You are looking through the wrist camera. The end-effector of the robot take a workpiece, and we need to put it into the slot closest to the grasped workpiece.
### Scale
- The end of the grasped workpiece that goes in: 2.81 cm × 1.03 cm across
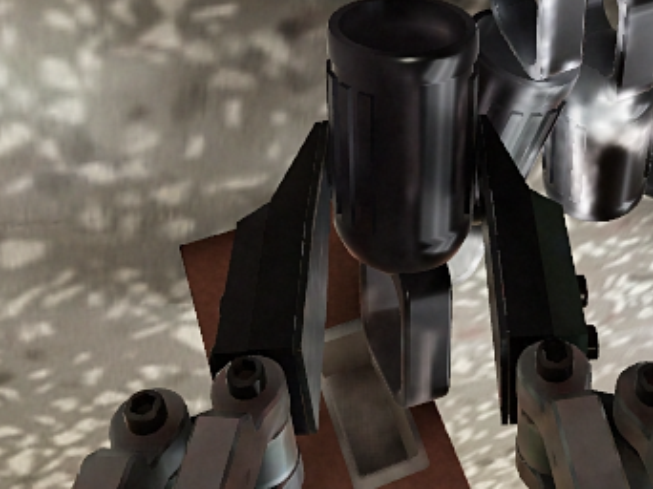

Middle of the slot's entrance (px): (364, 398)
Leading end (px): (403, 372)
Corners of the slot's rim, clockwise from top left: (313, 346), (371, 326), (420, 454), (357, 478)
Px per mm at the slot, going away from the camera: 4.4
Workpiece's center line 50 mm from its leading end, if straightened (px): (403, 235)
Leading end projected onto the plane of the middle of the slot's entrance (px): (403, 383)
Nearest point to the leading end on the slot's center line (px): (364, 387)
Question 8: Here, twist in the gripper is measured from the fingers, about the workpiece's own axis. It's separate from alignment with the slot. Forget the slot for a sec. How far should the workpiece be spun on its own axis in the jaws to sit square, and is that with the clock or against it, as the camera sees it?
21 degrees with the clock
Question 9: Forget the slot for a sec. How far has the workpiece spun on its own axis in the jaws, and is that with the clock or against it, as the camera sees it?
21 degrees against the clock
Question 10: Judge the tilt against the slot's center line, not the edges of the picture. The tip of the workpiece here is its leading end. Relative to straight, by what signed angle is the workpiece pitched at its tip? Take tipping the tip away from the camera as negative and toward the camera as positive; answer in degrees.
+18°
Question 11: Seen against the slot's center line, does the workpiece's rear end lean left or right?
Right
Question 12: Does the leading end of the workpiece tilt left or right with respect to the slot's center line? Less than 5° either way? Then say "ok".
ok
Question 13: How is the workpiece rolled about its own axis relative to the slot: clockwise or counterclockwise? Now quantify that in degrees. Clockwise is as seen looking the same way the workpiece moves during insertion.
Counterclockwise, 1°
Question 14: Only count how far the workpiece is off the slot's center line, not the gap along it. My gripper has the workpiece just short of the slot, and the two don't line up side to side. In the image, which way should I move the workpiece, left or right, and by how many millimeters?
Left, 8.3 mm
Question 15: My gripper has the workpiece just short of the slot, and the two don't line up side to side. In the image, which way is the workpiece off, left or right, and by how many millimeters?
Right, 8.3 mm
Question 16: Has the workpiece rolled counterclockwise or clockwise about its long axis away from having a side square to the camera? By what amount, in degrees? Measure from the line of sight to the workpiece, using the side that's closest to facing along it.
Counterclockwise, 23°
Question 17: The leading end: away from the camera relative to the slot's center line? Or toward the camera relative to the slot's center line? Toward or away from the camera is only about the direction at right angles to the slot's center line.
Away
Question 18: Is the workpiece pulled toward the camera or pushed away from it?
pushed
